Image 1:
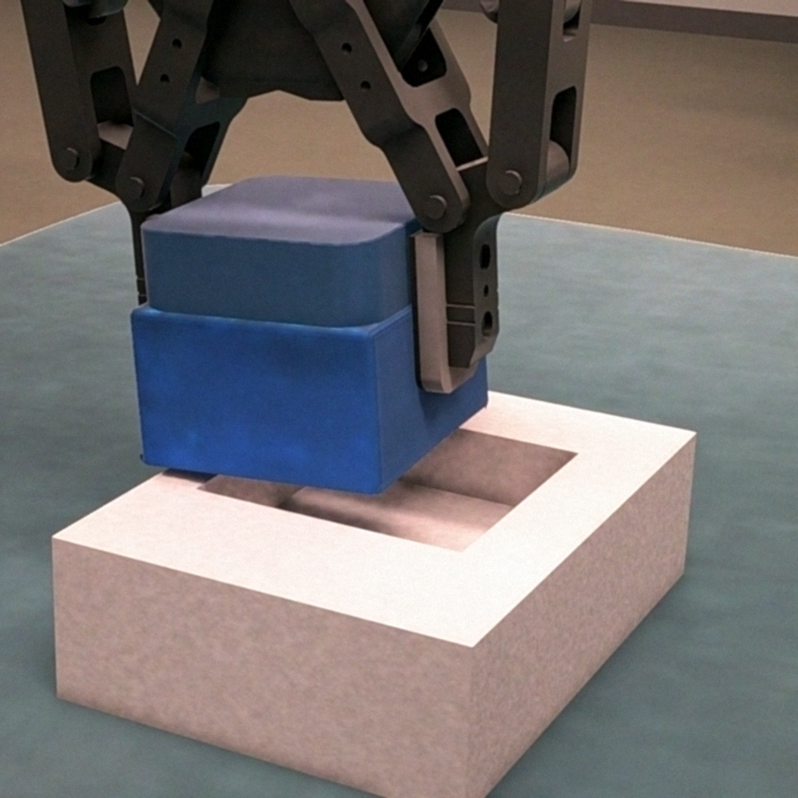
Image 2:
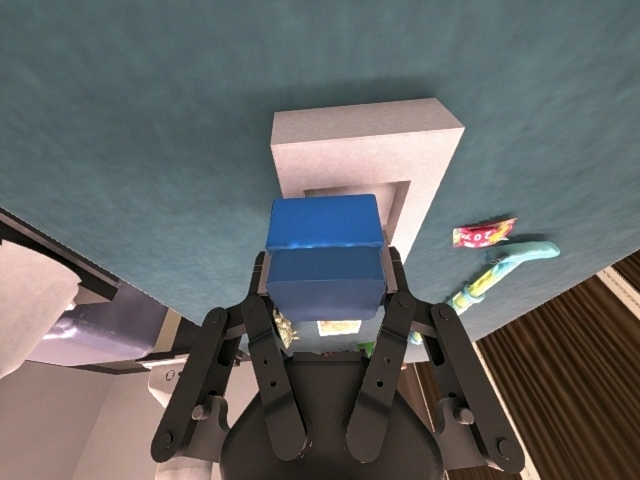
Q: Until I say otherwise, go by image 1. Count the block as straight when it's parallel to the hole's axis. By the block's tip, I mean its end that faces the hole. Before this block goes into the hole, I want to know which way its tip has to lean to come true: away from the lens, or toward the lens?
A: Away from the lens
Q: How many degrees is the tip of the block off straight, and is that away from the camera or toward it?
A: 2°, toward the camera
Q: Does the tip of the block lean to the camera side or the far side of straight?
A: It leans to the camera side, by 2°.
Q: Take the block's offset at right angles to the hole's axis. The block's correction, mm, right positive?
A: 18.0 mm
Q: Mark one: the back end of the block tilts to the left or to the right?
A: left
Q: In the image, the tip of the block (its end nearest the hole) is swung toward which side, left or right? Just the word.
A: right
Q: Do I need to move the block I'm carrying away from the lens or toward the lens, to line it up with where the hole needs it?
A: I need to move it toward the lens.
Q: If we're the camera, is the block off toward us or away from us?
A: away from us
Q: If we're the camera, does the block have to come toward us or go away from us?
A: toward us
